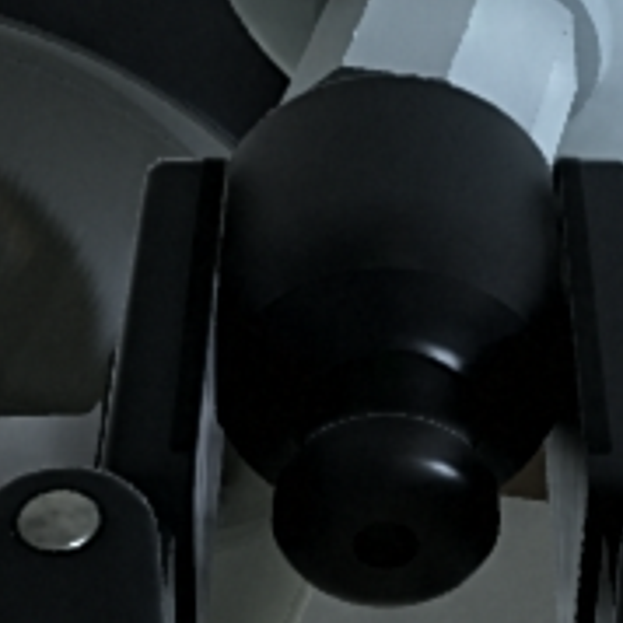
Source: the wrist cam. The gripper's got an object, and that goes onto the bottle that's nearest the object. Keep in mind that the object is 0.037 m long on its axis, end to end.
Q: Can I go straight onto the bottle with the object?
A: Not yet. Swing the object's rear end 13° to the left and 14° away from the viewer, pivoting on its leading end. Then guide it straight on.
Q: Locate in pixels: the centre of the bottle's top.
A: (405,165)
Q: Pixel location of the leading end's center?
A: (388,208)
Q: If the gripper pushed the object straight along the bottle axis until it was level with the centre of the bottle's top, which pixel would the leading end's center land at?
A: (404,166)
